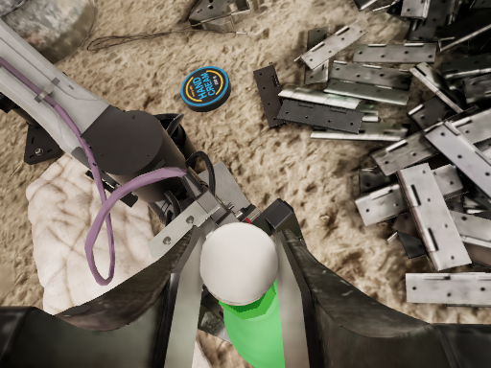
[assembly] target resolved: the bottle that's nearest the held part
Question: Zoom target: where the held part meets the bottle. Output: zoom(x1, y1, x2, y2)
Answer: zoom(130, 170, 300, 340)
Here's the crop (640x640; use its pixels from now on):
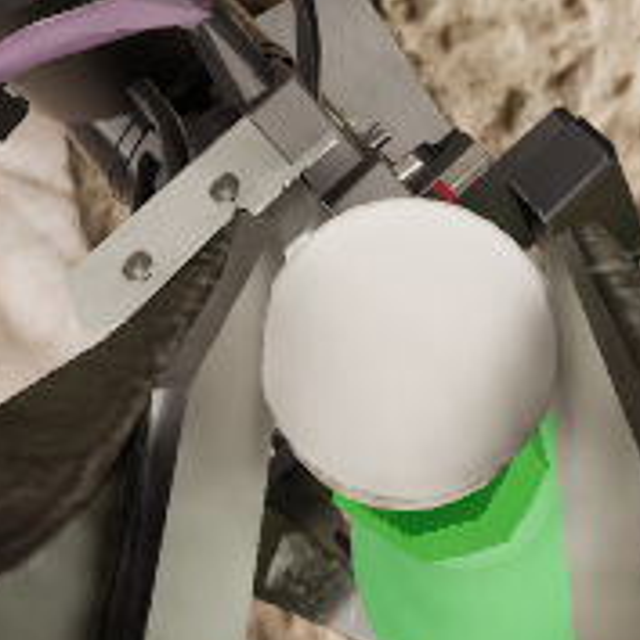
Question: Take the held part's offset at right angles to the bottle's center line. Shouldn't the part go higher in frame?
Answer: No
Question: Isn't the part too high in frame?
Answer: Yes
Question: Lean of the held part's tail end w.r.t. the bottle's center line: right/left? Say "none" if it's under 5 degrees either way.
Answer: right
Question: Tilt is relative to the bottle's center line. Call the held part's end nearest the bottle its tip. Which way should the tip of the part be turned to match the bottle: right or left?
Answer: Right
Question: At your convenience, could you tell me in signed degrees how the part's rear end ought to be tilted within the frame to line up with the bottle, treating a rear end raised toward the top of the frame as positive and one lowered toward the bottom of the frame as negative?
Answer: +4°
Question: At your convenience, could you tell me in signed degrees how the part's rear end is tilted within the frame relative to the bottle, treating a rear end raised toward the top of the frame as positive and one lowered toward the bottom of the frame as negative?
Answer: -4°
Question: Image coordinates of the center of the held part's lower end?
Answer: (406, 366)
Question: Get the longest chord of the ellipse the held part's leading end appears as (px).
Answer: 279 px
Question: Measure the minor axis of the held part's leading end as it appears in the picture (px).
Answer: 274 px
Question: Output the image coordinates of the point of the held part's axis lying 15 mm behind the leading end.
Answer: (409, 342)
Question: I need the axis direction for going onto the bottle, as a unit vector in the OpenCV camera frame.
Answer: [0.23, 0.43, 0.87]
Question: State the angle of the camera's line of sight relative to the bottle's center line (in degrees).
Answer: 17 degrees
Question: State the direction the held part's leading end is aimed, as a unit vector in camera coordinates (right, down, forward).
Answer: [-0.04, 0.37, 0.93]
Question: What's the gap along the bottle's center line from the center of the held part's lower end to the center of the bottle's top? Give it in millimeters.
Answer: 8.1 mm
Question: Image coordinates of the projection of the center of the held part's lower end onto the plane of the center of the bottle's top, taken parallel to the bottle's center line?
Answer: (423, 382)
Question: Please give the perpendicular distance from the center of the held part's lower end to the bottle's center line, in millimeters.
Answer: 6.0 mm
